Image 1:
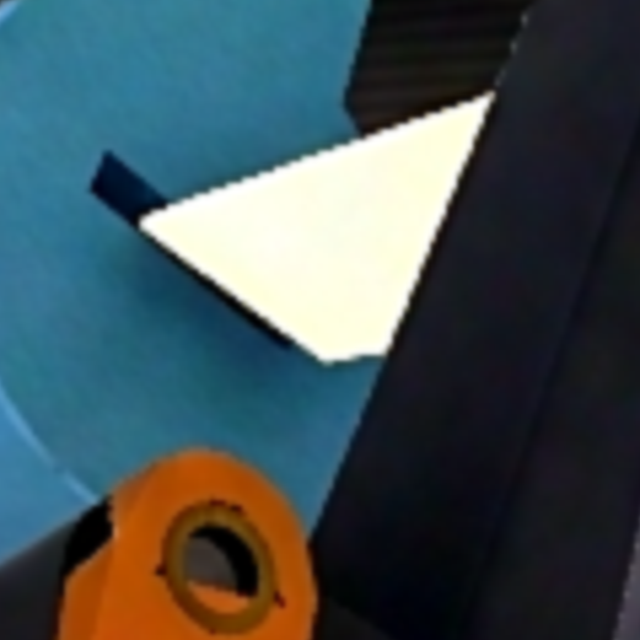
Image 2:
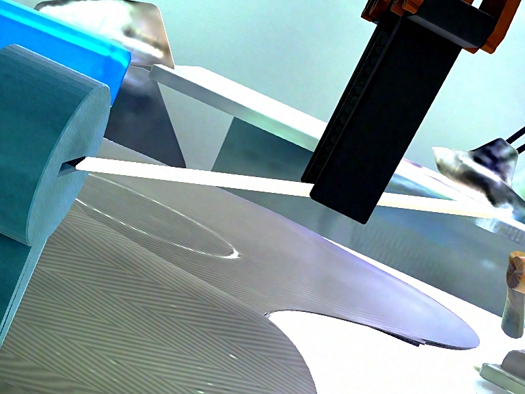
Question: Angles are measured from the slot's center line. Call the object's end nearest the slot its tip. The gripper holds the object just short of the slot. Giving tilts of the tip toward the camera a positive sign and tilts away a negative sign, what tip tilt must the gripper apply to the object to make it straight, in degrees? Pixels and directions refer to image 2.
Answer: -4°
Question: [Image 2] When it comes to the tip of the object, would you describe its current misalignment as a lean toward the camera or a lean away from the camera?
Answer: Toward
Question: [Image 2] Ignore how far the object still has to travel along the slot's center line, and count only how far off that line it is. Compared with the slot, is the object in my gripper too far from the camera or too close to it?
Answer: It's too close to the camera.
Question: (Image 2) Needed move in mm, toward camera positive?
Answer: -4.4 mm
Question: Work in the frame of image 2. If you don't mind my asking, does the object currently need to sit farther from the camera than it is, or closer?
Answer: farther
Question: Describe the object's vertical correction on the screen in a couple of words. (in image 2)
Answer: Move it down
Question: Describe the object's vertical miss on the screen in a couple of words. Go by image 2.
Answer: Too far up
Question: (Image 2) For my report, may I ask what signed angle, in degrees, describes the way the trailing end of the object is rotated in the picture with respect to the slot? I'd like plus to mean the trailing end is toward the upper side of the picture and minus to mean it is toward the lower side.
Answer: +18°
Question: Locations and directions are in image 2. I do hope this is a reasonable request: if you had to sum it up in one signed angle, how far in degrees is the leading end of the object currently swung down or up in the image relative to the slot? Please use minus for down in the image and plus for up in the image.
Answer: -18°
